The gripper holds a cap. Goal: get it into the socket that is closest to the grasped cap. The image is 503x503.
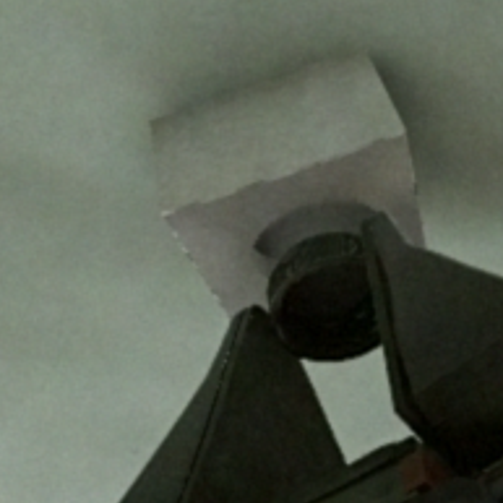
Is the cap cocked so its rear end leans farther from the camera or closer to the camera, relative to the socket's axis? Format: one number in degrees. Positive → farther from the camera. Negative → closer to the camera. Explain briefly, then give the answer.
If it were straight, the cap would be seen about 58° from end-on
It's seen about 39° from end-on
Its rear end leans 58 - 39 = 19° closer to the camera, so its leading end points farther from the camera
So: -19
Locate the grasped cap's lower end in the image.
(329, 279)
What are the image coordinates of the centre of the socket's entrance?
(318, 244)
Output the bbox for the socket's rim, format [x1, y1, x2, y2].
[251, 200, 382, 284]
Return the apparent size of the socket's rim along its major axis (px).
135 px
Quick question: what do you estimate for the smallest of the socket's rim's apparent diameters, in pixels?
77 px
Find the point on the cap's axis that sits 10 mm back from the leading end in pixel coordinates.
(337, 307)
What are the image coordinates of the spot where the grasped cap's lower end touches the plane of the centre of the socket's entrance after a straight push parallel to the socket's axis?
(318, 245)
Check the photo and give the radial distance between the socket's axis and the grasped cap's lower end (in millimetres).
0.2 mm
